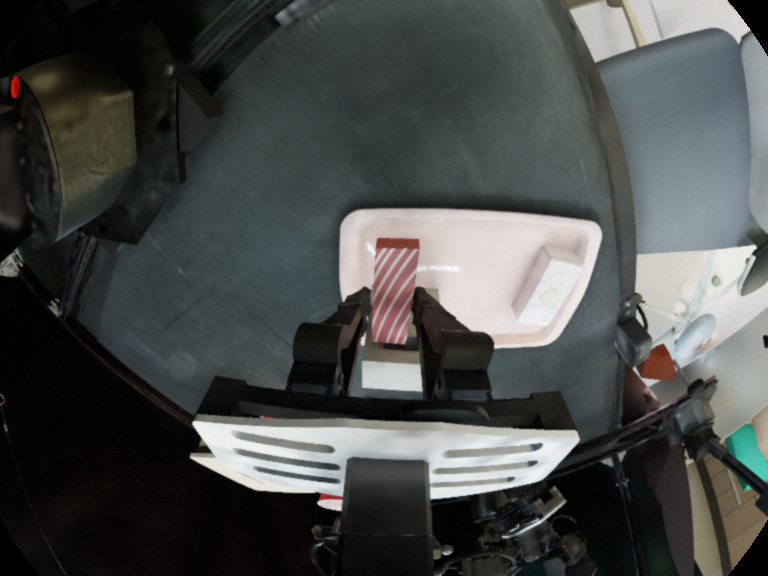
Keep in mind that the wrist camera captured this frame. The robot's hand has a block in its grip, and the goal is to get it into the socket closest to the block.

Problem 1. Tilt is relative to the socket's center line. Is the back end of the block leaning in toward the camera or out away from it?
away
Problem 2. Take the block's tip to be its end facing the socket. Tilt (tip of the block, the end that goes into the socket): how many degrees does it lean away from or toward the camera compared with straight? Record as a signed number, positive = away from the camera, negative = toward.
-2°
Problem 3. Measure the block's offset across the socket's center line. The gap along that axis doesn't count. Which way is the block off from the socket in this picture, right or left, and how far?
Left, 9.9 mm
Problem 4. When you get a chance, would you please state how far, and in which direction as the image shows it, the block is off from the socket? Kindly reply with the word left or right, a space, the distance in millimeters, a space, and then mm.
left 9.9 mm
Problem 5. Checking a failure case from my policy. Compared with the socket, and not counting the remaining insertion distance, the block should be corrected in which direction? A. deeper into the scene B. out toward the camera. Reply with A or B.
B
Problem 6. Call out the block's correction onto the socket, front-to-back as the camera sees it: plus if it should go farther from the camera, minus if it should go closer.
-1.8 mm
